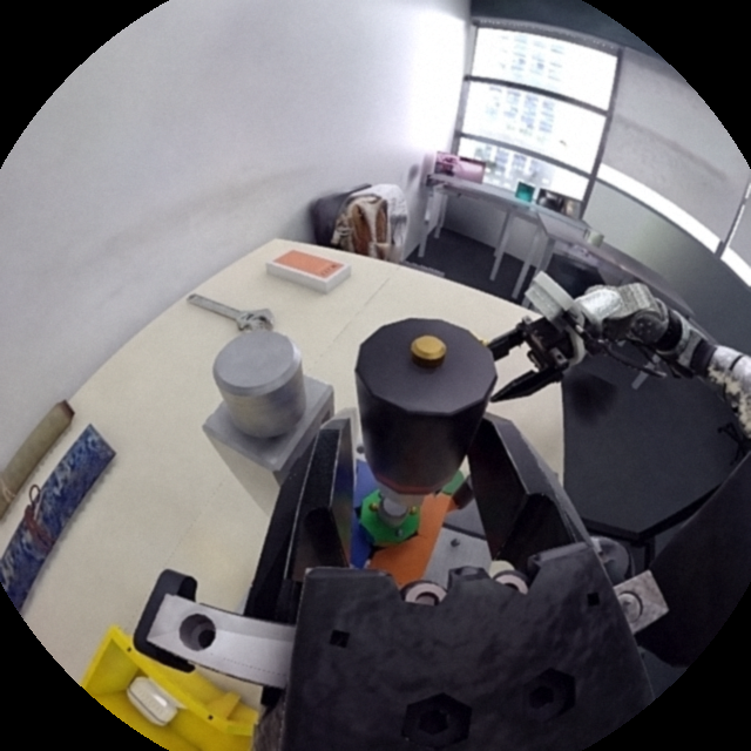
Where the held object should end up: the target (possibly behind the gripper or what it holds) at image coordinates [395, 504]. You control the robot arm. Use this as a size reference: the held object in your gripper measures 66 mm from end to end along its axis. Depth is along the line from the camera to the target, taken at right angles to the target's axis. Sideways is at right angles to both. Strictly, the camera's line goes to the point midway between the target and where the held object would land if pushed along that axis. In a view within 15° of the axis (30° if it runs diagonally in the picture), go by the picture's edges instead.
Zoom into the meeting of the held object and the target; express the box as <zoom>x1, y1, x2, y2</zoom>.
<zoom>330, 400, 490, 560</zoom>
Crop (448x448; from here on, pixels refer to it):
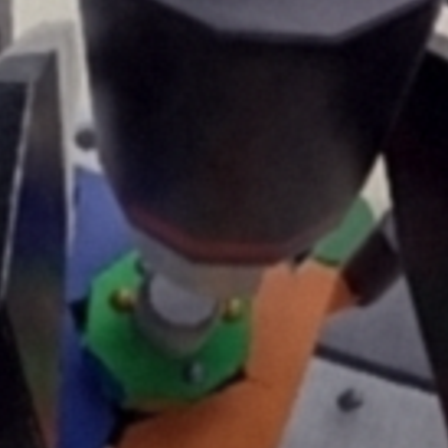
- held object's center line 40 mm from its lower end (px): x=252, y=35
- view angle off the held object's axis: 26 degrees
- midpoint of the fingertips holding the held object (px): x=233, y=24
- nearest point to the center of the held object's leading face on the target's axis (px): x=208, y=241
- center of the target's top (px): x=183, y=292
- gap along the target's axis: 23 mm
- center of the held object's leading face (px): x=226, y=201
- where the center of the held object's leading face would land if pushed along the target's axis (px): x=199, y=257
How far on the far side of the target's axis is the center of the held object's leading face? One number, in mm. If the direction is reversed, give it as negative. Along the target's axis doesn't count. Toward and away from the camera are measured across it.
7
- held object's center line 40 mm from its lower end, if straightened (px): x=297, y=42
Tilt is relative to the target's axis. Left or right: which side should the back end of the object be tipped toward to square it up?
Right
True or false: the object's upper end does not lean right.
true
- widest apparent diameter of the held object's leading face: 206 px
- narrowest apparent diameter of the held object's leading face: 184 px
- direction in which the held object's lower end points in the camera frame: [0.03, 0.70, 0.72]
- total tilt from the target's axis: 7 degrees
